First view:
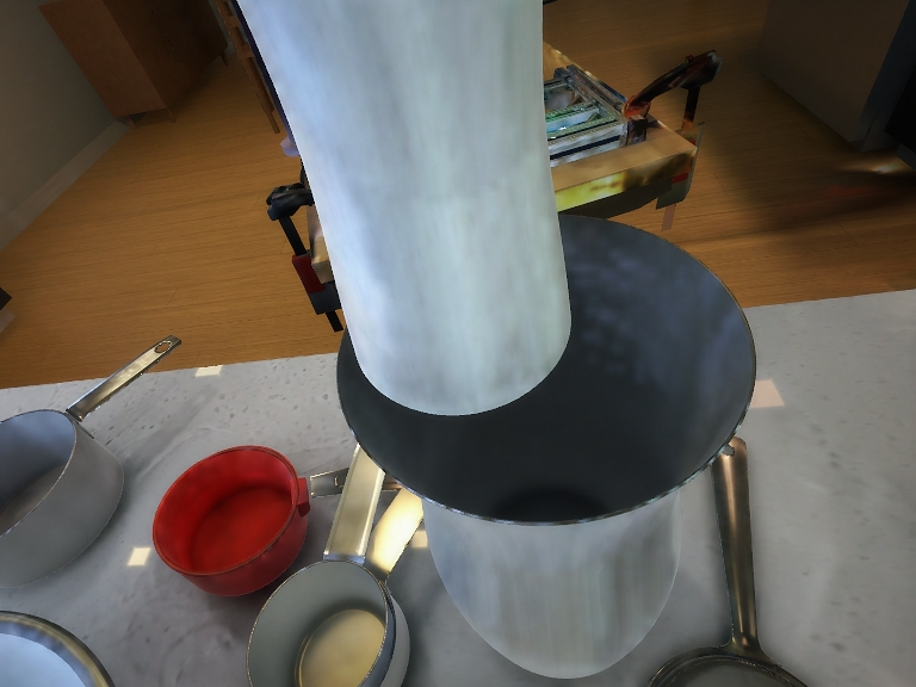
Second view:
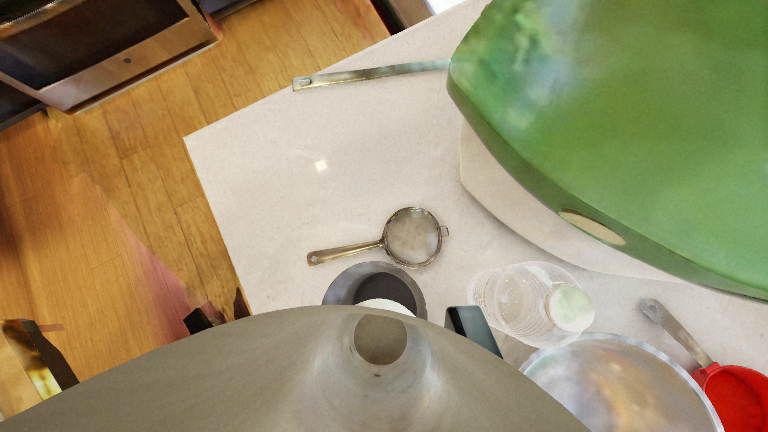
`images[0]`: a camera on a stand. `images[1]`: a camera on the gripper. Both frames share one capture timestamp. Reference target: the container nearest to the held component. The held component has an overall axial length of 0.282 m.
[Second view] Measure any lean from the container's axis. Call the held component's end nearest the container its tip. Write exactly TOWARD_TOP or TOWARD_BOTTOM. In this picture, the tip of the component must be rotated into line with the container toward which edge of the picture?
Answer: TOWARD_TOP
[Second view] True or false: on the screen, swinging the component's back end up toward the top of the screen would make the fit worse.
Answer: True
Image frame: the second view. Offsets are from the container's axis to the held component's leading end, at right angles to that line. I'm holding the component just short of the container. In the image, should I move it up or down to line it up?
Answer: up
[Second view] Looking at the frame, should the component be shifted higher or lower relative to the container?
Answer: Higher
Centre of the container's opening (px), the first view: [527, 329]
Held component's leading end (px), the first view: [461, 324]
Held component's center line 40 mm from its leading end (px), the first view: [422, 138]
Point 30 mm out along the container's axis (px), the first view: [514, 198]
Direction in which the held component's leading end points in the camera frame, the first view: [0.13, 0.59, 0.79]
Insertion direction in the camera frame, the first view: [0.17, 0.66, 0.73]
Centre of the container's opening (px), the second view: [373, 316]
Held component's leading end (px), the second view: [381, 333]
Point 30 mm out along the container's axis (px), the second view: [369, 320]
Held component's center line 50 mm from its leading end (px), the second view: [381, 337]
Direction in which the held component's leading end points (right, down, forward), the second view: [-0.01, 0.28, 0.96]
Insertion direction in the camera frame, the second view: [0.06, 0.21, 0.98]
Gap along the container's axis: 4 mm
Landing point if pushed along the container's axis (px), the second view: [381, 332]
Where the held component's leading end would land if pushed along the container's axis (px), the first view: [464, 337]
